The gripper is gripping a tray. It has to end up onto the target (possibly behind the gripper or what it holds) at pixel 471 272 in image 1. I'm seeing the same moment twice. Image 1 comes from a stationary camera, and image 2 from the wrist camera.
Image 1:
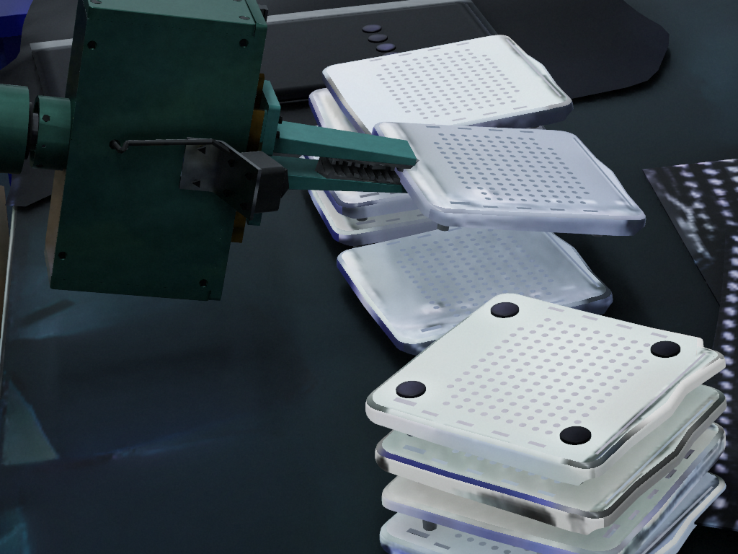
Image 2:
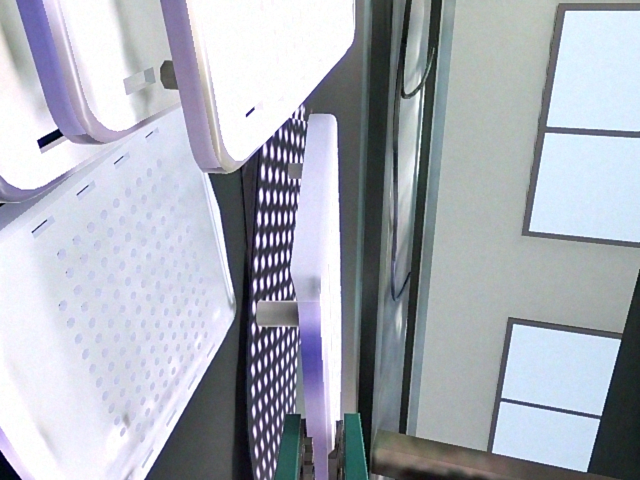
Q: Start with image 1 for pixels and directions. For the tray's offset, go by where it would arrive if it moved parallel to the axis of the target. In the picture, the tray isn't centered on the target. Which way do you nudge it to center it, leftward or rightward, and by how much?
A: Leftward, 15.7 mm
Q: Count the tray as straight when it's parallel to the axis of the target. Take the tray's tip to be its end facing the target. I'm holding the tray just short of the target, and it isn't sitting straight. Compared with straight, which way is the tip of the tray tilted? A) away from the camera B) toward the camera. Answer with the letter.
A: B
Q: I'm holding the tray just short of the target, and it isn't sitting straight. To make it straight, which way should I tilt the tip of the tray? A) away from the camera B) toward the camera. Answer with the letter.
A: A
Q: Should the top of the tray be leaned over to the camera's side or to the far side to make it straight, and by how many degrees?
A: To the camera's side, 3 degrees.
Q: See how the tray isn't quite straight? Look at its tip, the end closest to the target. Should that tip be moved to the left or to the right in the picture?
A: Right
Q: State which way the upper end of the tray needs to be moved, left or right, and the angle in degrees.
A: Left, 13 degrees
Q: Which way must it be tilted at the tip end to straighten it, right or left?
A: right
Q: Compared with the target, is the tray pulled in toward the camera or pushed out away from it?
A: Pulled in
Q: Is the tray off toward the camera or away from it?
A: toward
